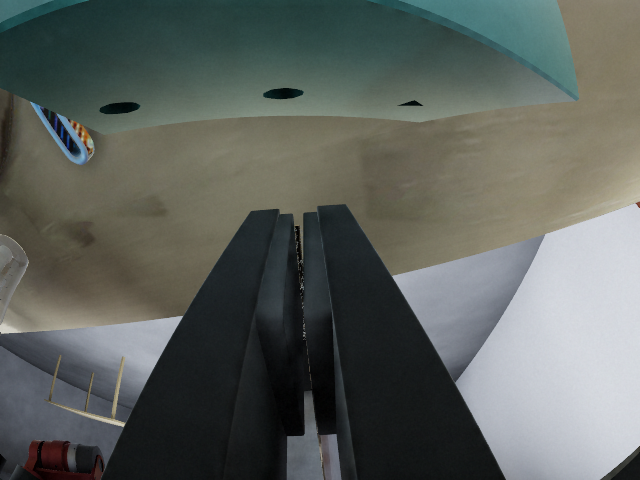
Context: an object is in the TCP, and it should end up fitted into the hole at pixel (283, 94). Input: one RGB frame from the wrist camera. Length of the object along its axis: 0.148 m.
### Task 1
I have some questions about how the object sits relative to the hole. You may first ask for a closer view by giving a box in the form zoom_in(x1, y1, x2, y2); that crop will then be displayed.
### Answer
zoom_in(80, 0, 410, 330)
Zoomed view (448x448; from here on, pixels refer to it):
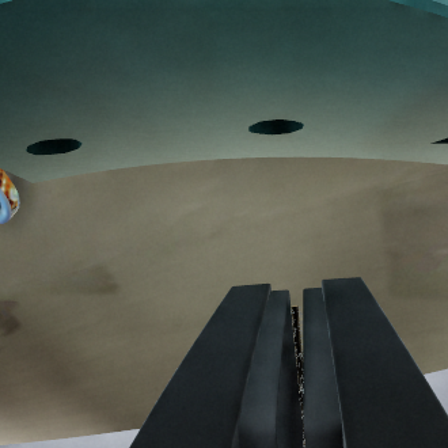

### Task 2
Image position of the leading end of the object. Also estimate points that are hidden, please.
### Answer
[294, 306]

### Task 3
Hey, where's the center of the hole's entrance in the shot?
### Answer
[276, 127]

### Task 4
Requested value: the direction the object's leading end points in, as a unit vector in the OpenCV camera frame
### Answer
[-0.06, -0.94, -0.32]

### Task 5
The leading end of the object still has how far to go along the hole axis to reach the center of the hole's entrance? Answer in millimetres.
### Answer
26.3 mm

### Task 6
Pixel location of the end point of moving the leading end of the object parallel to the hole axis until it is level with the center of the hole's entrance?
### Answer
[284, 146]

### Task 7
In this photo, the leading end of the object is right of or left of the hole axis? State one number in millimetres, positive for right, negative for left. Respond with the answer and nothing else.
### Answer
1.0

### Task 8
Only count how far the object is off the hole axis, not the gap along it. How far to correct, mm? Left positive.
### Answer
1.0 mm

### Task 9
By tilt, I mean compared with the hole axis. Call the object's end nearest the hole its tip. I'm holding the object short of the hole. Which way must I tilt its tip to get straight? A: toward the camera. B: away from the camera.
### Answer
B

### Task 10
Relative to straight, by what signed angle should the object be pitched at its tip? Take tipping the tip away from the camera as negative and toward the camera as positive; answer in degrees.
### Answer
-5°

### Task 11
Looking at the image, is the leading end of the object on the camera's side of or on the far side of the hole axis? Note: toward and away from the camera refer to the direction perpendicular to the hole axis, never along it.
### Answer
far side

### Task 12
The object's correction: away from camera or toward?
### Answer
Toward the camera.

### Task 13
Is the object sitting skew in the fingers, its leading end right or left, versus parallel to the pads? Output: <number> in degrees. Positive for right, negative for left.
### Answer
0
